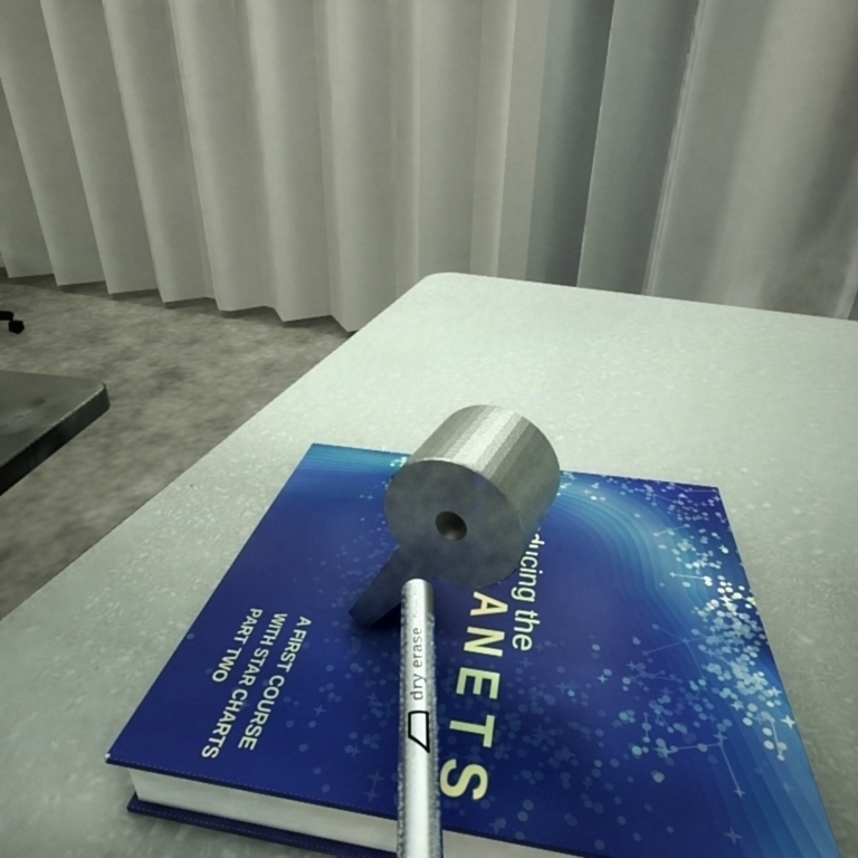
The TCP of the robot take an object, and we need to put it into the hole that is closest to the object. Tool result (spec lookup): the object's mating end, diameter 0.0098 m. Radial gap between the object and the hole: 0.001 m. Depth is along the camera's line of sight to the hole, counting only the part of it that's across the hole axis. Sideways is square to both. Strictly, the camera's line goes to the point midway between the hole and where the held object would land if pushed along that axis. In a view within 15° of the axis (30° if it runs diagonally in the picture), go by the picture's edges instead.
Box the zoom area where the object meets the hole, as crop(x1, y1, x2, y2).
crop(270, 460, 510, 700)
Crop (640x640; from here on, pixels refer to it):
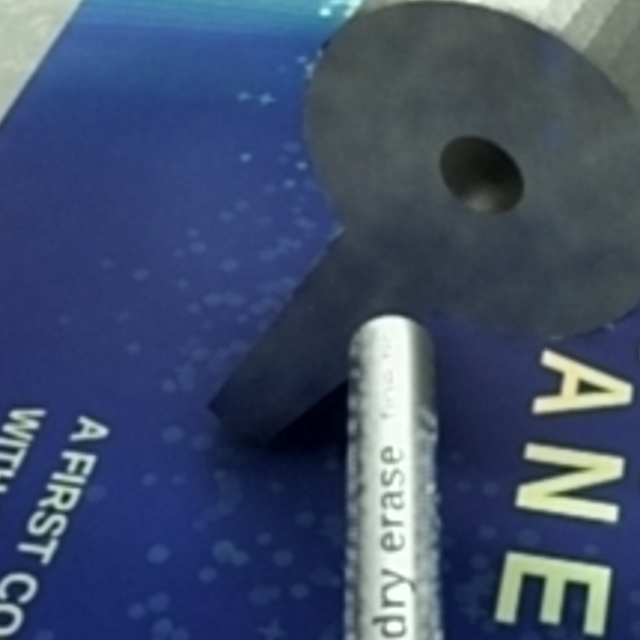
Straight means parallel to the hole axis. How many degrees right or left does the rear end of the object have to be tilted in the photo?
24° left.
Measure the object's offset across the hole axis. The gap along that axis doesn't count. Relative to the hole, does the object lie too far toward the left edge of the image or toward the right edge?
It lies too far toward the right edge.
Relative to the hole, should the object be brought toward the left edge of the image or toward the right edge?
It should be brought toward the left edge.
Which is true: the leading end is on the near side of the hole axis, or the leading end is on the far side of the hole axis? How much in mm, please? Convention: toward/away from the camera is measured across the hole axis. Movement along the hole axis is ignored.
4.1 mm to the far side
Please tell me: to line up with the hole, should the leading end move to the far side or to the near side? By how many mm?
4.1 mm to the near side
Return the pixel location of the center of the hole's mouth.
[481, 175]
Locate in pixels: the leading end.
[392, 344]
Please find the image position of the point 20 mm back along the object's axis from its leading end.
[393, 477]
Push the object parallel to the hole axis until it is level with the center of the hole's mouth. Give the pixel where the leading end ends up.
[487, 208]
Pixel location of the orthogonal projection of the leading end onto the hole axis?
[384, 308]
